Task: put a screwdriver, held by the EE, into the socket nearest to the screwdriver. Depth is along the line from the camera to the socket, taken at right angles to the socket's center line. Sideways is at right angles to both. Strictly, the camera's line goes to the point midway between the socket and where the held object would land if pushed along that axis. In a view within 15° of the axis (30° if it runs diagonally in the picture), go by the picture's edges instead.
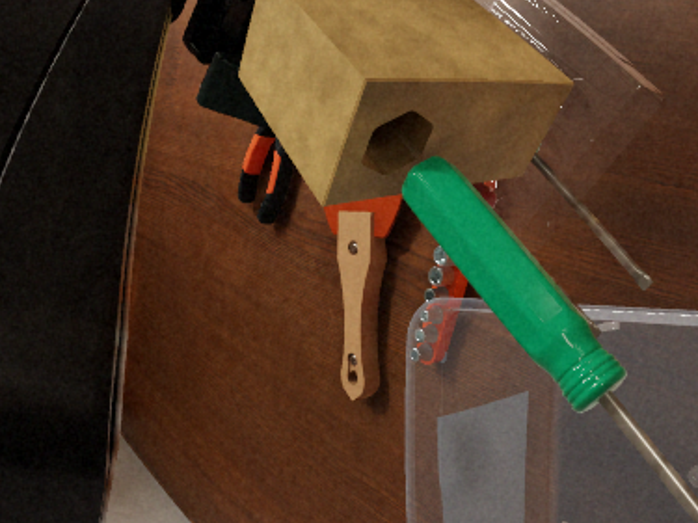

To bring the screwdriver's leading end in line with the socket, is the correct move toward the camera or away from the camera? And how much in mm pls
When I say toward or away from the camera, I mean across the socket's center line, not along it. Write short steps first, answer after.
Leading end at (422, 173), socket at (398, 144)
Gap along the axis ≈ 7.6 mm
Pushed straight in, it lands at (401, 148)
Its miss has a component of 5.6 px away from the camera
Scale that way ≈ 3.11 px/mm
Offset = 5.6 / 3.11 = 1.8 mm
So: Toward, 1.8 mm
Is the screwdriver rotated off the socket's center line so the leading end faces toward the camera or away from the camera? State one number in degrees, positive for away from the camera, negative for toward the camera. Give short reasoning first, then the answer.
Leading end at (422, 173)
50 mm back along its center line: (594, 383)
If it were straight, that would be at (594, 382)
The difference has a component of 0.7 px away from the camera
At about 0.89 px/mm, that's 0.7 / 0.89 = 0.8 mm
Its back end leans asin(0.8 / 50) = 1° that way, so its leading end points toward the camera
So: -1
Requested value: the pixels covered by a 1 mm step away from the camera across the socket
3.2
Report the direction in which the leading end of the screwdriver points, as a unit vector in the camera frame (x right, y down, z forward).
[-0.56, -0.71, 0.44]
